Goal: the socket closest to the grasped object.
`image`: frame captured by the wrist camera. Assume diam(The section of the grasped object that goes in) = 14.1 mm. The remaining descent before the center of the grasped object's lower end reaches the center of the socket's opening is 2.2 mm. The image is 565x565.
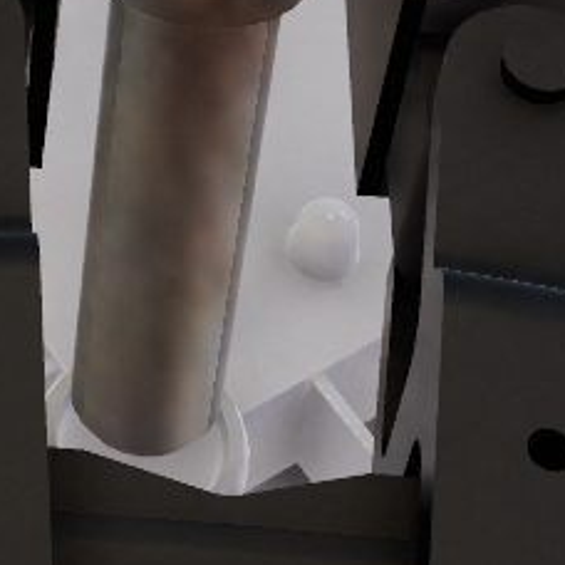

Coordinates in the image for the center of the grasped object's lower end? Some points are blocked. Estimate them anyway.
[143, 417]
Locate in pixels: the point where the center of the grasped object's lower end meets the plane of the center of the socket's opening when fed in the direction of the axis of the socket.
[140, 431]
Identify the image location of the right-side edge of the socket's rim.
[224, 454]
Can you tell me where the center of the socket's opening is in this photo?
[142, 435]
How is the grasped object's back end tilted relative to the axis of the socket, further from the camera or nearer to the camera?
further
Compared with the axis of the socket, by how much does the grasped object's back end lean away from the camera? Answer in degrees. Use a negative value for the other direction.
14
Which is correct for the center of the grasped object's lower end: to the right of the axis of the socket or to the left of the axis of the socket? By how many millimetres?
left, 0.2 mm
